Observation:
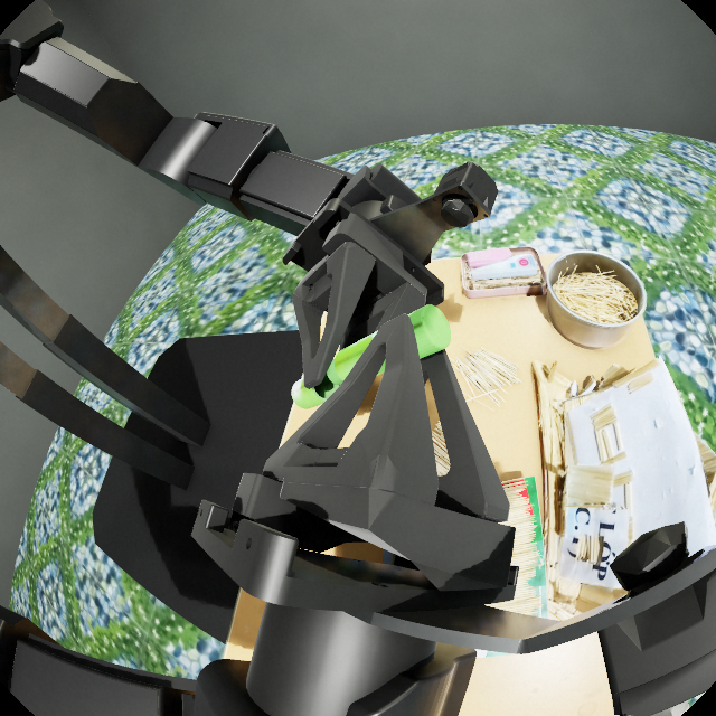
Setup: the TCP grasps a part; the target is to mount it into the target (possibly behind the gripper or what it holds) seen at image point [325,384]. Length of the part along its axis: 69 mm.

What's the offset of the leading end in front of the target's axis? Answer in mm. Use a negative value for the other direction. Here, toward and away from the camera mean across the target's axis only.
-2.2
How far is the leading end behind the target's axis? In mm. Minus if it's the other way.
2.2
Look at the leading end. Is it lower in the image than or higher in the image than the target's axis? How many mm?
Higher, 3.5 mm
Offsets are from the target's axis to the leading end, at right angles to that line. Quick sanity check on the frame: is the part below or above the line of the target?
Above
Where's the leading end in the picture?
x=337, y=372
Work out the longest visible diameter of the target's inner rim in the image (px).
29 px
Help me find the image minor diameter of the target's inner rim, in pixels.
23 px
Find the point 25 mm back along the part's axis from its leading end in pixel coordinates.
x=367, y=358
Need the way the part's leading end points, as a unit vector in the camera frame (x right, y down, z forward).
[-0.63, 0.30, 0.72]
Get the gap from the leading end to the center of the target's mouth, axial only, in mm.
12.1 mm
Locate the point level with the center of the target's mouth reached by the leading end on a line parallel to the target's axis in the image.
x=325, y=377
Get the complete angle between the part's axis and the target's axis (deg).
1°
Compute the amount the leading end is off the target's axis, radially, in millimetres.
4.1 mm
